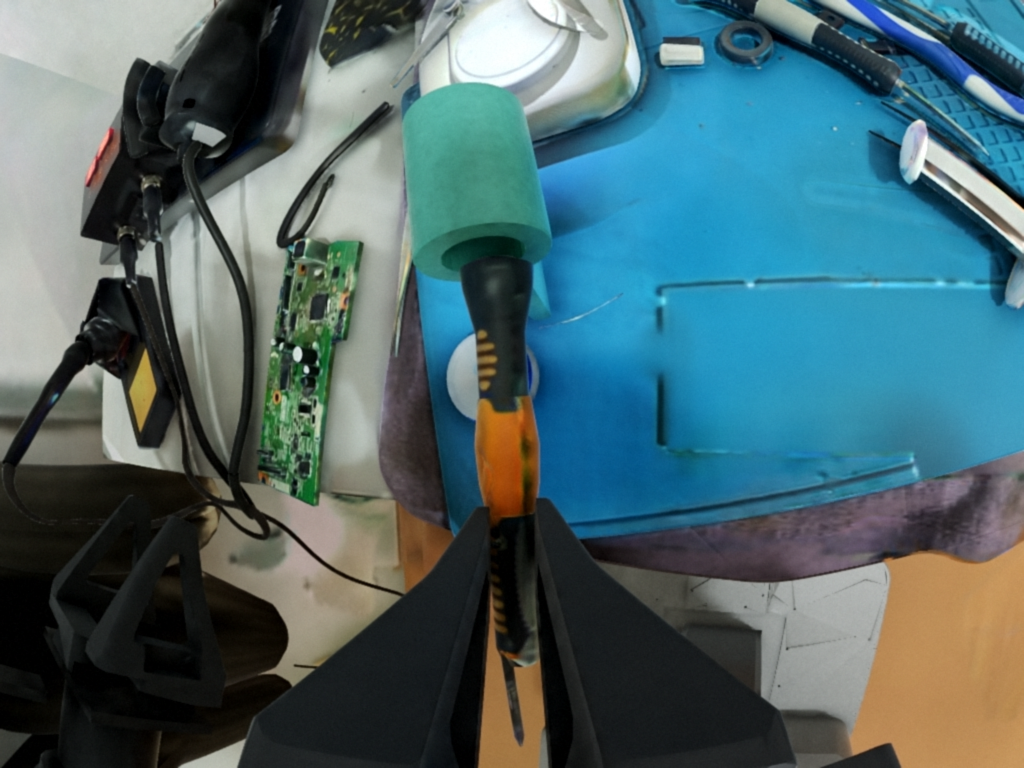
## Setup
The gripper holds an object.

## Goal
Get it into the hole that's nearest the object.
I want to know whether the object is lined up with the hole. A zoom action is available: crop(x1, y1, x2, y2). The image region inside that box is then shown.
crop(320, 170, 660, 510)
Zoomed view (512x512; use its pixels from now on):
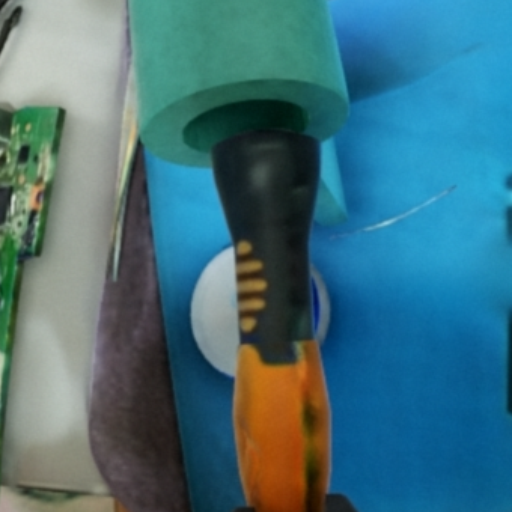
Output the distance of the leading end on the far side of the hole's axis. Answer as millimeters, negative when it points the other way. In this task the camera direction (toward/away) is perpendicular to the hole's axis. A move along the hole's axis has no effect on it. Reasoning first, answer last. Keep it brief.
Leading end at (265, 137), hole at (246, 128)
Gap along the axis ≈ 1.3 mm
Pushed straight in, it lands at (264, 130)
Its miss has a component of 3.9 px to the far side
Scale that way ≈ 2.46 px/mm
Offset = 3.9 / 2.46 = 1.6 mm
So: 1.6
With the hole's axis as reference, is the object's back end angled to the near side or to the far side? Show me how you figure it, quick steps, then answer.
If it were straight, the object would be seen about 67° from end-on
It's seen about 73° from end-on
Its back end leans 73 - 67 = 6° to the far side, so its leading end points to the near side
So: Far side
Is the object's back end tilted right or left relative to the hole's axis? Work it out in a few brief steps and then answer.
Leading end at (265, 137)
50 mm back along its center line: (283, 446)
If it were straight, that would be at (313, 446)
The difference has a component of 29.9 px left
At about 6.47 px/mm, that's 29.9 / 6.47 = 4.6 mm
Its back end leans asin(4.6 / 50) = 5° that way, so its leading end points right
So: Left
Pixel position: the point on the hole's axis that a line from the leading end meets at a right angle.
(247, 136)
